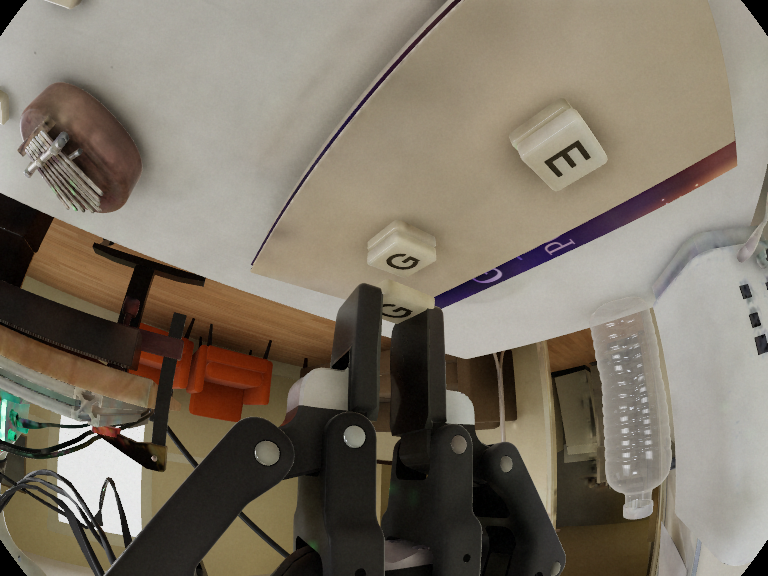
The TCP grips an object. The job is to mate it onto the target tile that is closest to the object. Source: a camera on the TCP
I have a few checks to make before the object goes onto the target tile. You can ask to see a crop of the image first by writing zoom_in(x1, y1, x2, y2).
zoom_in(320, 180, 490, 350)
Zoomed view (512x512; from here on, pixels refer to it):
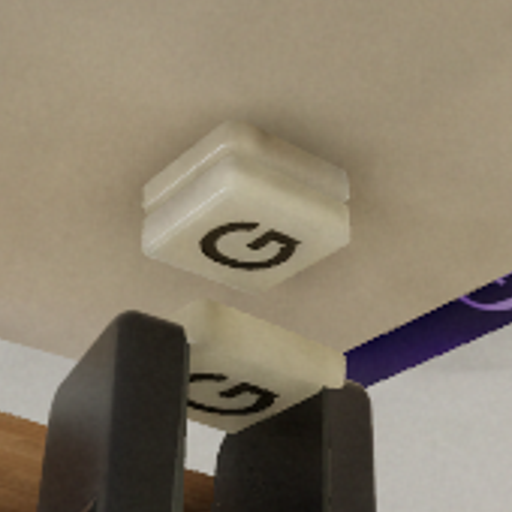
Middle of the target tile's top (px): [245, 249]
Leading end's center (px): [226, 353]
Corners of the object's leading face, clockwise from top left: [106, 352], [202, 293], [352, 355], [245, 401]
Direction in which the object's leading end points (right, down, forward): [0.11, -0.89, 0.43]
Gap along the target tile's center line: 1.7 cm
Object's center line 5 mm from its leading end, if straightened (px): [225, 396]
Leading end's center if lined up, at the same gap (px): [246, 377]
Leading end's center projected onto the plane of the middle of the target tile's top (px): [226, 220]

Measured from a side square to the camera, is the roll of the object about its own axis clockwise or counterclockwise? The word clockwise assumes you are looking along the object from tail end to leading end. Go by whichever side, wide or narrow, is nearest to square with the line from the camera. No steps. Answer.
Clockwise

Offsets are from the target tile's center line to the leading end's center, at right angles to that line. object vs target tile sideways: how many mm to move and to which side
2 mm, right

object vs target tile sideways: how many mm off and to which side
2 mm, left

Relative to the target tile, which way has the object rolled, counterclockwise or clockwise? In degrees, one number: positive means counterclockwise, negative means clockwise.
3

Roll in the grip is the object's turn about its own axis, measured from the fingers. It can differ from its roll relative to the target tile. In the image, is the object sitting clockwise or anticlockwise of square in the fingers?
clockwise

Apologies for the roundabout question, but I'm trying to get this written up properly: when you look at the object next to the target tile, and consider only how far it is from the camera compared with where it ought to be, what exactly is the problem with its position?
It's too close to the camera

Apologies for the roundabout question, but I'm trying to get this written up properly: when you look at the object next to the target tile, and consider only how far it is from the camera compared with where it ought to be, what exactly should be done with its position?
Move it farther from the camera

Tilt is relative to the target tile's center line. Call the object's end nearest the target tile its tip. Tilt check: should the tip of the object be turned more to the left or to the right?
left

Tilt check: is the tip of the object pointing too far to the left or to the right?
right
